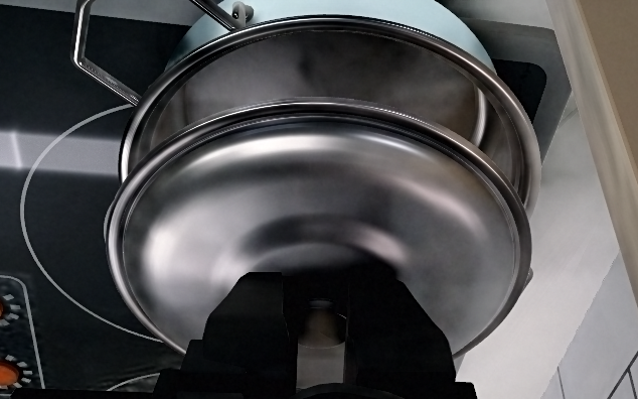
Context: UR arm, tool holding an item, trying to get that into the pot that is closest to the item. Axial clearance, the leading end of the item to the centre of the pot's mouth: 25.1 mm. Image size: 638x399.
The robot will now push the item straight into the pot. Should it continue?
Not yet. Shift the item 2.4 mm right and 4.0 mm away from the camera. Then slide it straight in.
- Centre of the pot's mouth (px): [332, 197]
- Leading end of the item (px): [321, 264]
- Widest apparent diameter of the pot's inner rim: 393 px
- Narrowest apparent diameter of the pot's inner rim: 284 px
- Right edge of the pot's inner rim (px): [525, 199]
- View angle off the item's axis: 47 degrees
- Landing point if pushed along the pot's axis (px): [322, 184]
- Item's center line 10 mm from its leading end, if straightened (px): [320, 300]
